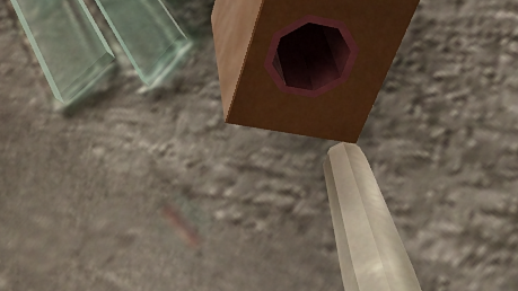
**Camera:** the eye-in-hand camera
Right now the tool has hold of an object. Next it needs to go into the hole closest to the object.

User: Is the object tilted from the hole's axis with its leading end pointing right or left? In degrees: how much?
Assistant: right, 1°

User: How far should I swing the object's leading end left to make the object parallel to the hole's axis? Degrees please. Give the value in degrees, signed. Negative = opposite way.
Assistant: 1

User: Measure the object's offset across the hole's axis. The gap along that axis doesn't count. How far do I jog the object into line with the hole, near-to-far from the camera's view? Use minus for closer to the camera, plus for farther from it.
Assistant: -3 mm
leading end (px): [342, 155]
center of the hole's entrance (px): [311, 57]
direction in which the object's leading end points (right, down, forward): [-0.10, -0.63, 0.77]
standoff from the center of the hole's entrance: 28 mm
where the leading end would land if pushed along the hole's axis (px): [314, 68]
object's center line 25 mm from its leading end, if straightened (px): [377, 262]
